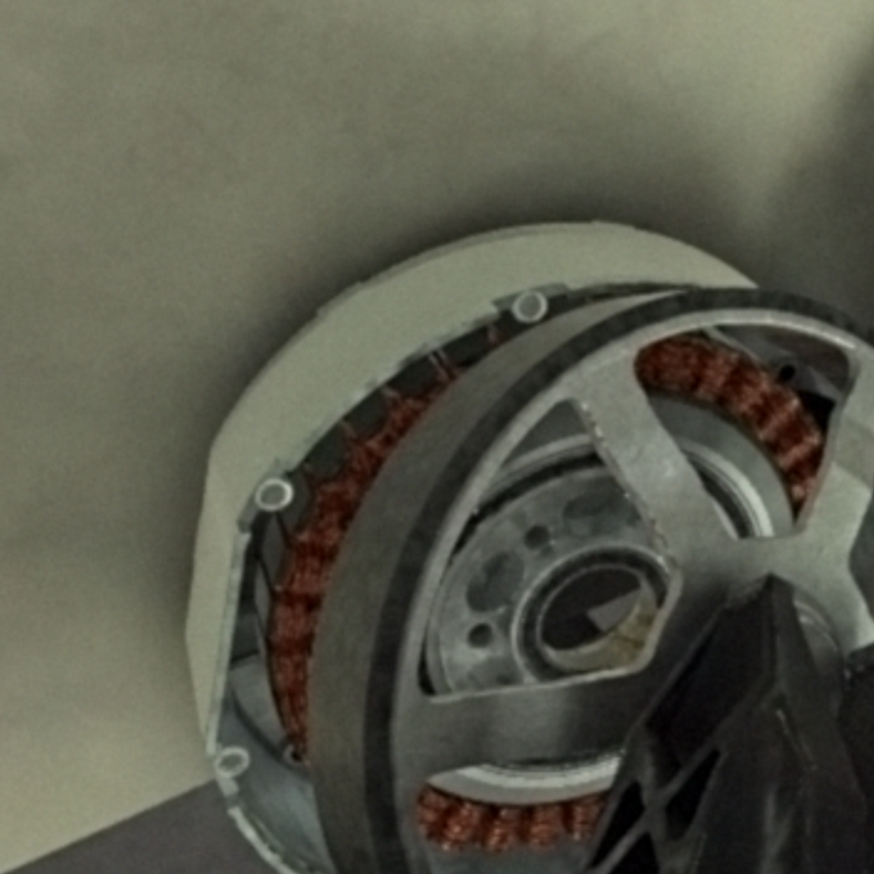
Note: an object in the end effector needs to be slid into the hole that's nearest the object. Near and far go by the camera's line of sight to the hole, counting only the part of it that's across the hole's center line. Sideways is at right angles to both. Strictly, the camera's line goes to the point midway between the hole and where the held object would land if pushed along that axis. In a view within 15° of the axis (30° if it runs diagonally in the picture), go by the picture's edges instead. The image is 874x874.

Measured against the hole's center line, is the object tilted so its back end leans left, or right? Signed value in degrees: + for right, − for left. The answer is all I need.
21
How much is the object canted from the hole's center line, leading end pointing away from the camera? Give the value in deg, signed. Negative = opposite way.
14
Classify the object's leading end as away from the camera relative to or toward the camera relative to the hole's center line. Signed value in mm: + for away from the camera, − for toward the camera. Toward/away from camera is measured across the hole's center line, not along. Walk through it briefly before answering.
Leading end at (629, 646), hole at (597, 619)
Gap along the axis ≈ 11.0 mm
Pushed straight in, it lands at (599, 601)
Its miss has a component of 14.1 px toward the camera
Scale that way ≈ 6.1 px/mm
Offset = 14.1 / 6.1 = 2.3 mm
Answer: -2.3
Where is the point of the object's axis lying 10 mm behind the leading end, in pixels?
(674, 657)
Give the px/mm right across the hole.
7.9
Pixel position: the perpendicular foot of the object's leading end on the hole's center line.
(627, 665)
